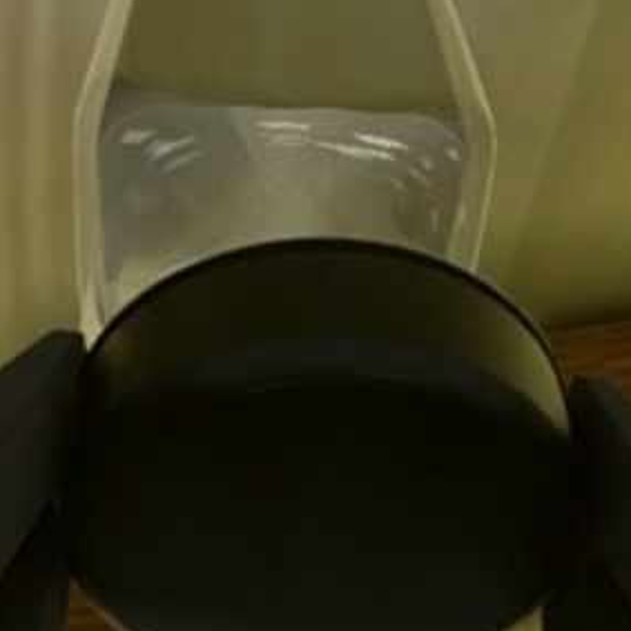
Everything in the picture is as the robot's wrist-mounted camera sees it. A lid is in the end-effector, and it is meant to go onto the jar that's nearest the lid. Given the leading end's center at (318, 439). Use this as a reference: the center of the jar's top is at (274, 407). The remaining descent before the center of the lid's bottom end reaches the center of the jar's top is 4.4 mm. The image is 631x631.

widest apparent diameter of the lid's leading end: 494 px
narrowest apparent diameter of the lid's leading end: 353 px
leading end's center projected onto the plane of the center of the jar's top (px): (317, 403)
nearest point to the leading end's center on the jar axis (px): (274, 443)
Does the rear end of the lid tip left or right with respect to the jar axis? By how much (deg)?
0°
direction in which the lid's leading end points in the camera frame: [0.00, -0.66, 0.75]
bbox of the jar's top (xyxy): [68, 241, 479, 533]
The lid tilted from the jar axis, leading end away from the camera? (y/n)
yes
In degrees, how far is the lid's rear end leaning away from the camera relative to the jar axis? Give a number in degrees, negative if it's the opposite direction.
-2
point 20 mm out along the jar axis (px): (273, 589)
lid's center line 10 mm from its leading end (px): (321, 527)
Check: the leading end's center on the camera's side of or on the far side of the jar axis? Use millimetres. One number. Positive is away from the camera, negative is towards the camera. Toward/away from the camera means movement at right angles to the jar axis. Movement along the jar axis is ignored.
0
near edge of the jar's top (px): (269, 240)
